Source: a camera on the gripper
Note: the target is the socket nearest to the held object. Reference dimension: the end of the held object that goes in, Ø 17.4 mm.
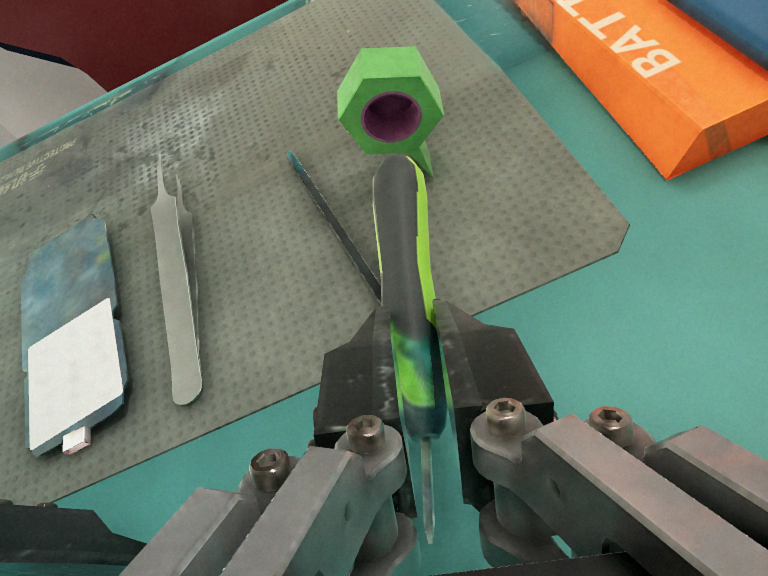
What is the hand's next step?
It's lined up and straight, so push it straight in.
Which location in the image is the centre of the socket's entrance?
(391,118)
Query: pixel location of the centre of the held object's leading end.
(397,166)
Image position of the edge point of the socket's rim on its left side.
(363,121)
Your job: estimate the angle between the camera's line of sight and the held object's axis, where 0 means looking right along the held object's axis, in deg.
44°
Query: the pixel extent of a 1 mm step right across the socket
2.8
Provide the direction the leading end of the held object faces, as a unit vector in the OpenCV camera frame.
[-0.05, -0.83, 0.55]
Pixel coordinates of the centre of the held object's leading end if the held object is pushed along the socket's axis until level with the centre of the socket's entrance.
(391,117)
